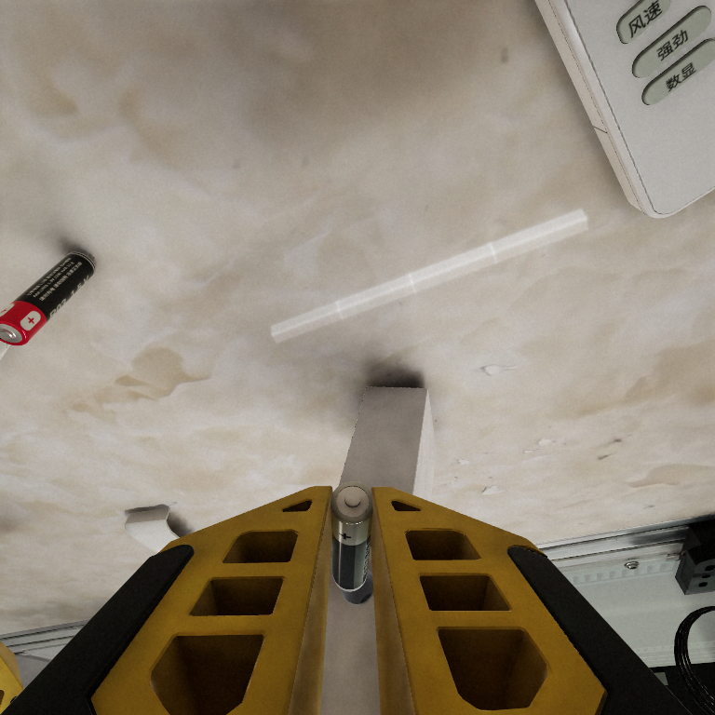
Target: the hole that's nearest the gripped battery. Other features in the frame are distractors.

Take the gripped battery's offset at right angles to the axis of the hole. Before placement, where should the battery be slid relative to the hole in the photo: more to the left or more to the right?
It should be slid more to the left.
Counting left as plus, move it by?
1.1 mm
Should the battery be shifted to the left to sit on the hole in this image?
Yes
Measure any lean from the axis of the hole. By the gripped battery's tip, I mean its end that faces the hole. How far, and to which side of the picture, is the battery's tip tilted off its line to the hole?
13.8° to the left
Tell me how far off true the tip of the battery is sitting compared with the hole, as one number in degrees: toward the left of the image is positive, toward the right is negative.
13.8°
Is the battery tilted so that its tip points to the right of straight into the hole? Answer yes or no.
no
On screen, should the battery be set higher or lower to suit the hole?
higher
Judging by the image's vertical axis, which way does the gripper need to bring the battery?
Up
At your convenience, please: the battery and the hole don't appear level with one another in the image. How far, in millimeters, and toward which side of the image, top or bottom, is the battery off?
Toward the bottom, 2.0 mm
